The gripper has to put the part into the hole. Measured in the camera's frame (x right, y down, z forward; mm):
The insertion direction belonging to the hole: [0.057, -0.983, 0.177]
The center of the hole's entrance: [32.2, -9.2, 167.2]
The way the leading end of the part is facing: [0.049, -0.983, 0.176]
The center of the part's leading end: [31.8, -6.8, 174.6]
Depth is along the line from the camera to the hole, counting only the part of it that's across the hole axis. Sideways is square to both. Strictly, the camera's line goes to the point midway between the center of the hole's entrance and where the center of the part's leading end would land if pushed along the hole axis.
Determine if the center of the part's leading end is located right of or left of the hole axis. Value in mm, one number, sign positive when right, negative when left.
-2

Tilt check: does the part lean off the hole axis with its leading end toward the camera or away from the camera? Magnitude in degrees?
0°

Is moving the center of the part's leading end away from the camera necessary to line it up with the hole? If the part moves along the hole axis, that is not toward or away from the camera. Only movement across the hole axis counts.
no

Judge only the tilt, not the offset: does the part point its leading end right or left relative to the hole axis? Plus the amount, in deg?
0°
